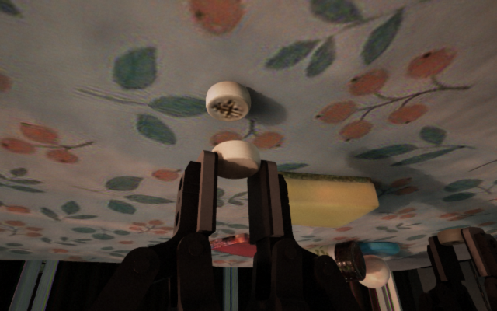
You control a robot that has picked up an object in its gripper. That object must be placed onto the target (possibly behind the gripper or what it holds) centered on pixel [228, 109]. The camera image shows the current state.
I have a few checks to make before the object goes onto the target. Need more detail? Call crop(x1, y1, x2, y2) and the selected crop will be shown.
crop(160, 60, 280, 180)
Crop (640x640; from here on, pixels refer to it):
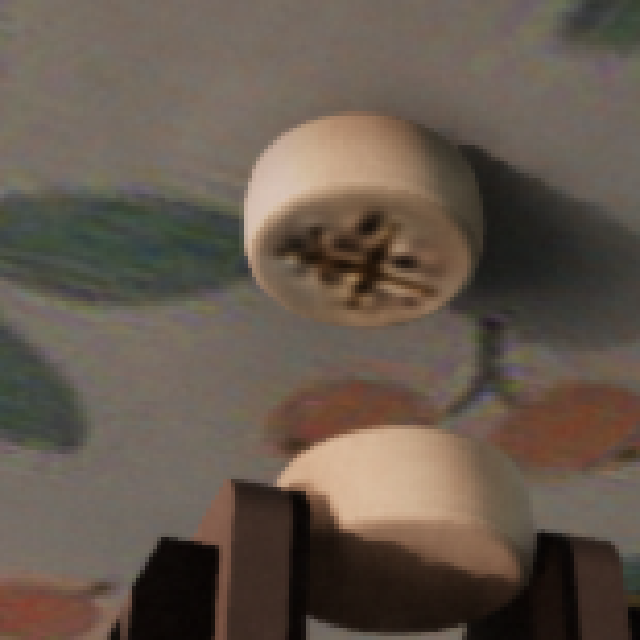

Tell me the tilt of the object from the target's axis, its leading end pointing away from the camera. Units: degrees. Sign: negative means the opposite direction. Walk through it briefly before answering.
Leading end at [400, 488]
10 mm back along its center line: [403, 582]
If it were straight, that would be at [401, 583]
The difference has a component of 0.4 px nearer to the camera
At about 4.9 px/mm, that's 0.4 / 4.9 = 0.1 mm
Its rear end leans asin(0.1 / 10) = 1° that way, so its leading end points further from the camera
So: 1

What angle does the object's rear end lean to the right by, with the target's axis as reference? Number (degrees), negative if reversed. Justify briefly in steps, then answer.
Leading end at [400, 488]
10 mm back along its center line: [403, 582]
If it were straight, that would be at [401, 583]
The difference has a component of 1.7 px to the right
At about 10.9 px/mm, that's 1.7 / 10.9 = 0.2 mm
Its rear end leans asin(0.2 / 10) = 1° that way, so its leading end points to the left
So: 1

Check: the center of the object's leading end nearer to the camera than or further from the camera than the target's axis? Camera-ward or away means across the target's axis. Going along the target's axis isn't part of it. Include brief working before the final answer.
Leading end at [400, 488], target at [364, 264]
Gap along the axis ≈ 25.7 mm
Pushed straight on, it lands at [398, 274]
Its miss has a component of 10.3 px further from the camera
Scale that way ≈ 6.13 px/mm
Offset = 10.3 / 6.13 = 1.7 mm
So: Further
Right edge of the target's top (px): [481, 264]
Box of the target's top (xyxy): [247, 185, 480, 332]
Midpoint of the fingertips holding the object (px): [394, 617]
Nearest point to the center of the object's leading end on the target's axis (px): [363, 480]
